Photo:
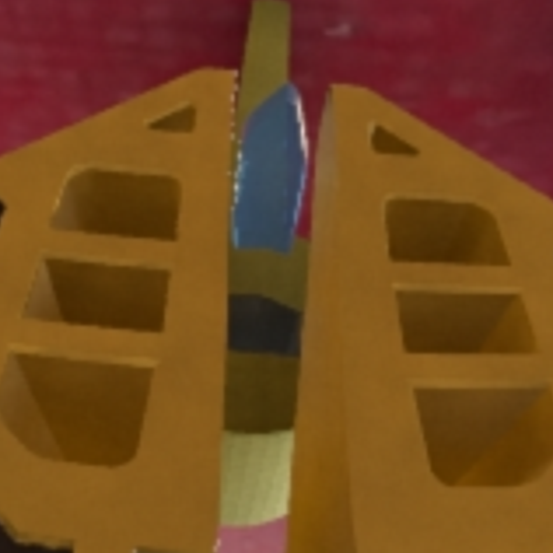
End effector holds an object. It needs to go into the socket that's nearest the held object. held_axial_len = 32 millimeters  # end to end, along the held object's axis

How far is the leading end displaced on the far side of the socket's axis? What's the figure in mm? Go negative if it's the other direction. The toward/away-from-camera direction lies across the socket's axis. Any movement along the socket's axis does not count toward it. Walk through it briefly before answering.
Leading end at x=262, y=242, socket at x=250, y=323
Gap along the axis ≈ 6.7 mm
Pushed straight in, it lands at x=258, y=267
Its miss has a component of 56.1 px to the far side
Scale that way ≈ 6.03 px/mm
Offset = 56.1 / 6.03 = 9.3 mm
Answer: 9.3
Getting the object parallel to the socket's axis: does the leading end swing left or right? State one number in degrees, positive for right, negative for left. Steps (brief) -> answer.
Leading end at x=262, y=242
30 mm back along its center line: x=281, y=103
If it were straight, that would be at x=285, y=98
The difference has a component of 3.2 px left
At about 8.82 px/mm, that's 3.2 / 8.82 = 0.4 mm
Its rear end leans asin(0.4 / 30) = 1° that way, so its leading end points right
Answer: -1
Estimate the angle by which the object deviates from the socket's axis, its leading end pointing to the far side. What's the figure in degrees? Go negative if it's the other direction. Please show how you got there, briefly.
If it were straight, the object would be seen about 34° from end-on
It's seen about 32° from end-on
Its rear end leans 34 - 32 = 2° to the near side, so its leading end points to the far side
Answer: 2
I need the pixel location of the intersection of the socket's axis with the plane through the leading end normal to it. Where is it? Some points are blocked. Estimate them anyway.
x=253, y=299
